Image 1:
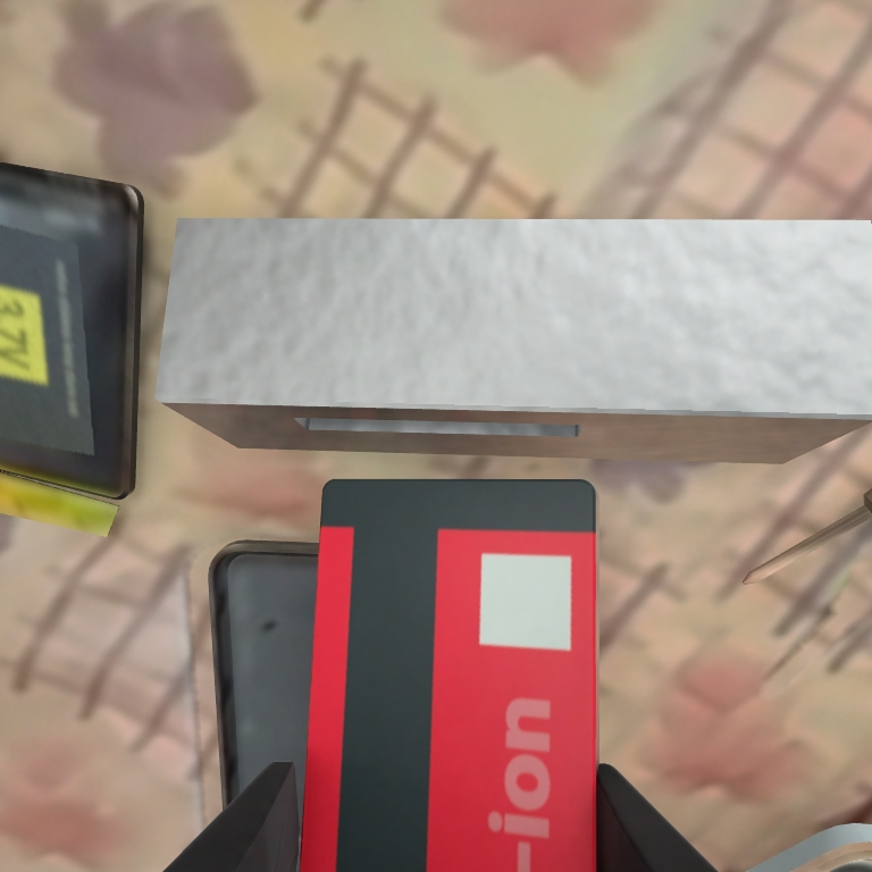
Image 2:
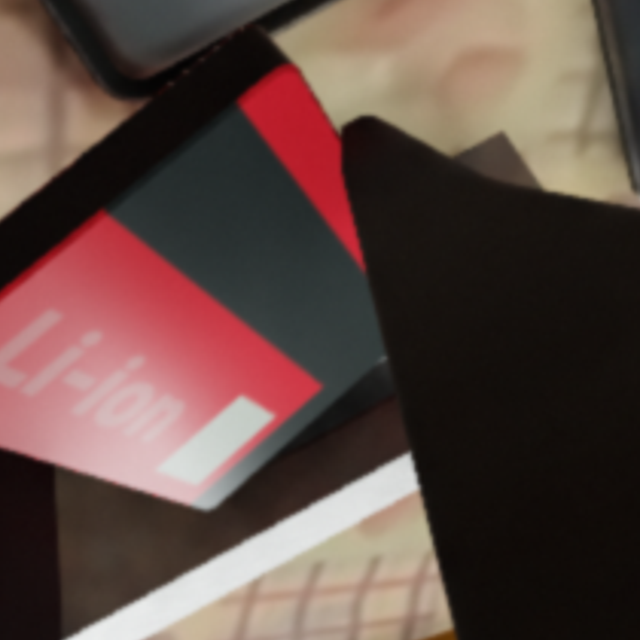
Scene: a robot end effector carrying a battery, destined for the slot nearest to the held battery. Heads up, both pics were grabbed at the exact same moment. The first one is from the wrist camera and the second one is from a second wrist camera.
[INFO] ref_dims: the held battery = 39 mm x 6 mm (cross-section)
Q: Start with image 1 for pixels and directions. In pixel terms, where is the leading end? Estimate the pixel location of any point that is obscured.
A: (456, 481)

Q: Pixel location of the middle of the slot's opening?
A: (438, 427)

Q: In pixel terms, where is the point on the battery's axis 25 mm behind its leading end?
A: (451, 664)

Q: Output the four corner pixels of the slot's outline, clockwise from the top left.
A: (292, 417), (584, 425), (577, 436), (306, 429)

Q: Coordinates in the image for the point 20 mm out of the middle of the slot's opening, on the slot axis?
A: (431, 567)

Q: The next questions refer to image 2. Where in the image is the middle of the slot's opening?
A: (348, 383)

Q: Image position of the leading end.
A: (315, 387)

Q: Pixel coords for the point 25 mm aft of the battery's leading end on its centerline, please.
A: (249, 336)

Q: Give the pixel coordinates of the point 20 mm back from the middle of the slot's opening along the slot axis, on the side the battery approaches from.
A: (308, 351)

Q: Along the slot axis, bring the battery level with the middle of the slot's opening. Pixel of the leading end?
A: (330, 398)

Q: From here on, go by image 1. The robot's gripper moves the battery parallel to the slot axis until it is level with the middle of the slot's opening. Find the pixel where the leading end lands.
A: (458, 427)

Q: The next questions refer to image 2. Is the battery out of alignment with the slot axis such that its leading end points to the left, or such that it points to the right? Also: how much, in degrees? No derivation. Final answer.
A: Right, 1 degree

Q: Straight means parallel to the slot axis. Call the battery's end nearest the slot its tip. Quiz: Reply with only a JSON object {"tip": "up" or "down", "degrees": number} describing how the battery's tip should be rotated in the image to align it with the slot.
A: {"tip": "up", "degrees": 2}

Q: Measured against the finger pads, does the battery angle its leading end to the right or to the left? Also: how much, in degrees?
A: Left, 2 degrees

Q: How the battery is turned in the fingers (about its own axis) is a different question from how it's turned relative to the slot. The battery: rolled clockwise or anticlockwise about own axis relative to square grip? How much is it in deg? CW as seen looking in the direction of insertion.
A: Anticlockwise, 17 degrees

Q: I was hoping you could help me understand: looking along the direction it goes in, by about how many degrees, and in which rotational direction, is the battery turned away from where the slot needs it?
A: 12° counterclockwise

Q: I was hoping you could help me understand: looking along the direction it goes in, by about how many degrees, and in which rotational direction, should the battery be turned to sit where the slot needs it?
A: 12° clockwise

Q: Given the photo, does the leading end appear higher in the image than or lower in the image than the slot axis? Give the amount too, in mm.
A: Lower, 2 mm

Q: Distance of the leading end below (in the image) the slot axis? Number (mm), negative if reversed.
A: 2

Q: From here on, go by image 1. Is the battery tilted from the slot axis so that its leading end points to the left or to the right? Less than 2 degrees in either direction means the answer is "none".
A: none

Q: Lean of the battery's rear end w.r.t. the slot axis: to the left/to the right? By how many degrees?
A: Right, 1 degree
